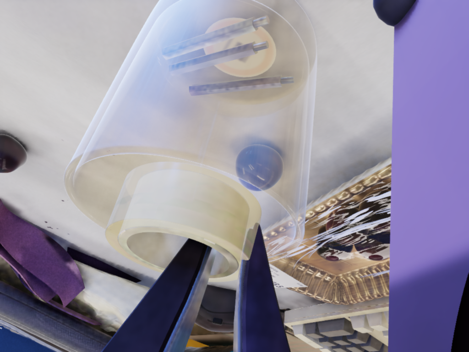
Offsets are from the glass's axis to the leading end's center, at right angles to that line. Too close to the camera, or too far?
Too close.
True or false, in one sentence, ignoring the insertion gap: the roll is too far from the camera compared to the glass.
False, it is not too far from the camera.
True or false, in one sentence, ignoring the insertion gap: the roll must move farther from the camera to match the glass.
True, it must move farther from the camera.
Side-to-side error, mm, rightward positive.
1 mm
